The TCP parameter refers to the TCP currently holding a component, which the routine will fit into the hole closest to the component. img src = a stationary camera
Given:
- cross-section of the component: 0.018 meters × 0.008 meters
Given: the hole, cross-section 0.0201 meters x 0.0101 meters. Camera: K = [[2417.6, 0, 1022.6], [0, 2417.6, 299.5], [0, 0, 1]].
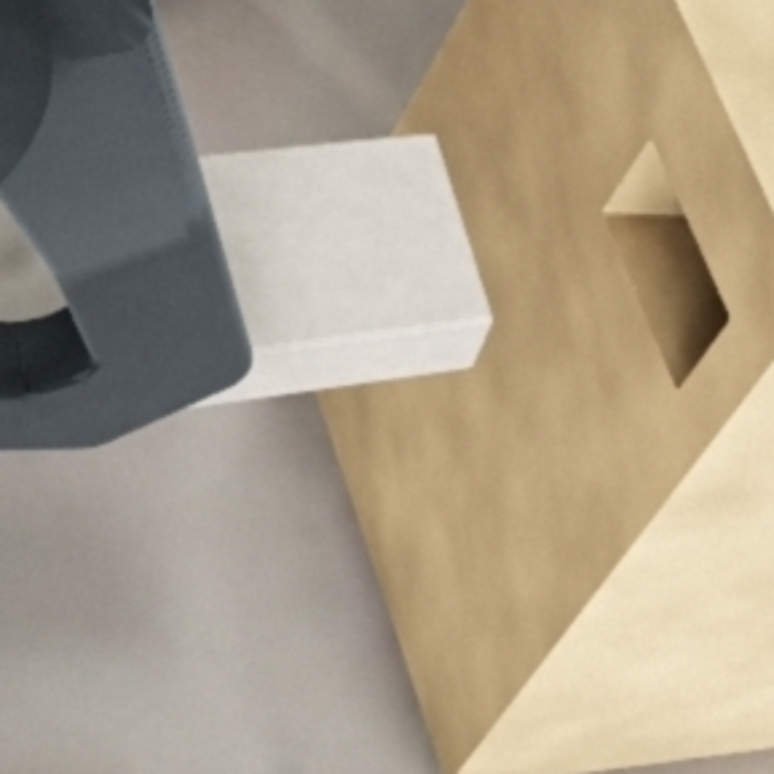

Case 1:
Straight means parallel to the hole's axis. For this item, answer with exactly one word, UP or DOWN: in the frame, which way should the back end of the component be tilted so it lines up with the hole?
UP
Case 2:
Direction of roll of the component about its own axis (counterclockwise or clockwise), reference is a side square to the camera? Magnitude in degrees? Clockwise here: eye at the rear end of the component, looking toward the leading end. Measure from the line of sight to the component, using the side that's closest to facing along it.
Counterclockwise, 30°
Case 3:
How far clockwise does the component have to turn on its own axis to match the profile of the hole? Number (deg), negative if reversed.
-7
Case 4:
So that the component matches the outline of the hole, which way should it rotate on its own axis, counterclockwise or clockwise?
Counterclockwise
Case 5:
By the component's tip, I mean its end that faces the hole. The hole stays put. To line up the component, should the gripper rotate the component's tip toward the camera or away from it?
Rotate the tip 11° away from the camera.
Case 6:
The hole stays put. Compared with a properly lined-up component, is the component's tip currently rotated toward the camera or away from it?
The tip is rotated 11° toward the camera.
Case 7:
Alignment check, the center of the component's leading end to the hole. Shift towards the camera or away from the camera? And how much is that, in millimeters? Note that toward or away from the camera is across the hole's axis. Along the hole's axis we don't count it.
Towards, 0.6 mm
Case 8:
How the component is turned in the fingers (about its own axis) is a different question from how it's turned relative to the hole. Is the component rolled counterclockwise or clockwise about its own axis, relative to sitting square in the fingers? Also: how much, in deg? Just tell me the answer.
Clockwise, 1°
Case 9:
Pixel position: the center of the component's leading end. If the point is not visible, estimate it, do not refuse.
[455, 249]
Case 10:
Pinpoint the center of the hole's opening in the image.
[663, 263]
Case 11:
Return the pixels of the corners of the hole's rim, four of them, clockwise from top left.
[650, 137], [731, 318], [677, 391], [601, 211]
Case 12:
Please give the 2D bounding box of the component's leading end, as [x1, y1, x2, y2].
[417, 130, 495, 369]
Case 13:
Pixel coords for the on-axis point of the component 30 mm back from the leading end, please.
[65, 295]
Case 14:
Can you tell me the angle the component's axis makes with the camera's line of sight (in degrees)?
72°
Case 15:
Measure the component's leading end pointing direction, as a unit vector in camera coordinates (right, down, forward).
[0.85, -0.12, 0.51]
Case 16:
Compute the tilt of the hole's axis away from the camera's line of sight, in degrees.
57°
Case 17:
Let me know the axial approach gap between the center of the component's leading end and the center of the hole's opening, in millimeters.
19.7 mm
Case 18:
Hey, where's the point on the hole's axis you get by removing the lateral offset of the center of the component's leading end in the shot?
[458, 257]
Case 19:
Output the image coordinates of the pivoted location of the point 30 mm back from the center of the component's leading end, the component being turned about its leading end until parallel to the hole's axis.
[82, 238]
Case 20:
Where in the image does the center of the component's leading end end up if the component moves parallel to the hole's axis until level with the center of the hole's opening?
[660, 256]
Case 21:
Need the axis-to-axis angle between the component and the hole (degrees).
13°
